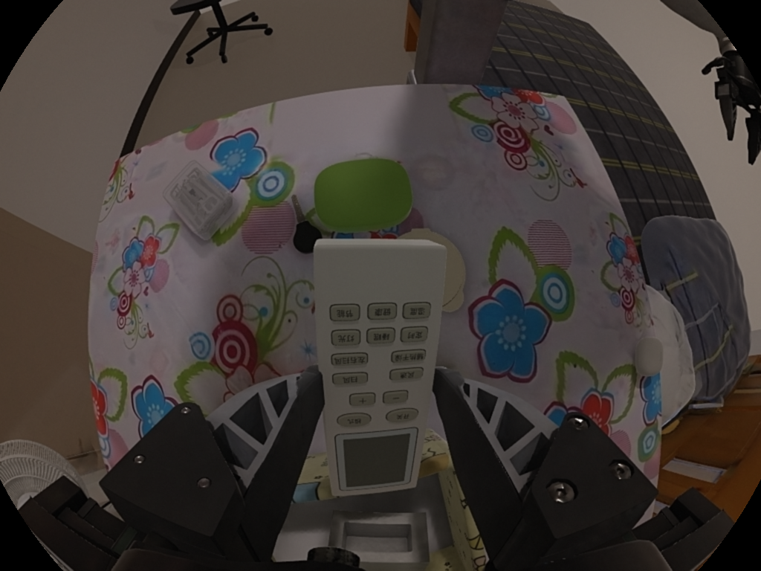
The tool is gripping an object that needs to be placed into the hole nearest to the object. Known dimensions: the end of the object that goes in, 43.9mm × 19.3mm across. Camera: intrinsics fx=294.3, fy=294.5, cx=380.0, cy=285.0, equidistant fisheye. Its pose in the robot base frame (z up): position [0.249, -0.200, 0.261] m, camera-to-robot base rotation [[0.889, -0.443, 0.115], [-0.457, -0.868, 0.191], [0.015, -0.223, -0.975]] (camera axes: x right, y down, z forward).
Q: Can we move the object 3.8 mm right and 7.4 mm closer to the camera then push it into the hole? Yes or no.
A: No. Swing the object's back end 5.6 degrees closer to the camera, pivoting on its leading end. Twist it 11.2 degrees clockwise, as seen from its back end. Then make that move, and push it straight in.
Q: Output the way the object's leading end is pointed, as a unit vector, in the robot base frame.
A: [-0.42, -0.77, -0.47]
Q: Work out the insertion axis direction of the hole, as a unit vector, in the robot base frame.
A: [-0.39, -0.73, -0.56]
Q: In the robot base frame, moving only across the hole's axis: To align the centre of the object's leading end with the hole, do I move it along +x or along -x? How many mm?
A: +x, 1.3 mm
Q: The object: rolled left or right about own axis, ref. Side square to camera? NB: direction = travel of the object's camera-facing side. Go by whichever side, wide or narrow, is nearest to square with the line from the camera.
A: Right
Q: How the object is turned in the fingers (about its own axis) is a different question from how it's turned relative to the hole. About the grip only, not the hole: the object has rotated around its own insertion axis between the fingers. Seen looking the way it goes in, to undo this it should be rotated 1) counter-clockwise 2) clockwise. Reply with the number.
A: 2
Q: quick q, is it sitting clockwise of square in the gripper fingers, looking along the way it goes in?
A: no
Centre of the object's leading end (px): (372, 480)
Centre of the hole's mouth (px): (377, 537)
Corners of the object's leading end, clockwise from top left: (330, 470), (407, 462), (416, 487), (332, 497)
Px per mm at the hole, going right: 1.4
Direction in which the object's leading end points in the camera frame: [-0.03, 0.96, 0.26]
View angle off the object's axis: 36.8 degrees
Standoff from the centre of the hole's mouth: 75.2 mm
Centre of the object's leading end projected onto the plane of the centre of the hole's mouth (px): (372, 528)
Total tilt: 5.6 degrees
